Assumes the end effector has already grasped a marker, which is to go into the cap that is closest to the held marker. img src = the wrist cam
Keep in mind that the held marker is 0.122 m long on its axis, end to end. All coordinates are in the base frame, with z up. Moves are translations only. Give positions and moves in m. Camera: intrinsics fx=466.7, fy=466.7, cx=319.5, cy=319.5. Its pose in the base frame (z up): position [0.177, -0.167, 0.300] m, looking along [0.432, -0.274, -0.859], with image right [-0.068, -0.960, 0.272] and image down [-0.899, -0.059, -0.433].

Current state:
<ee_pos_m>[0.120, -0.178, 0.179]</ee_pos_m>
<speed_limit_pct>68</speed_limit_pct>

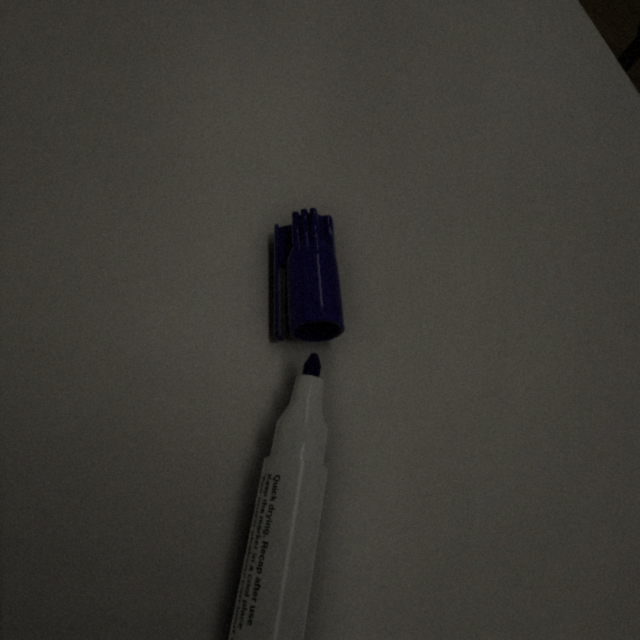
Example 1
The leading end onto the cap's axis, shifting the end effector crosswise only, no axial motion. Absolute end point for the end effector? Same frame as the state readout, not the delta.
[0.120, -0.181, 0.174]

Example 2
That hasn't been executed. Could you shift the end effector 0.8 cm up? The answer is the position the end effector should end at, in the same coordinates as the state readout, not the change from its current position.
[0.120, -0.178, 0.187]

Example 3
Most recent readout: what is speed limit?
68%
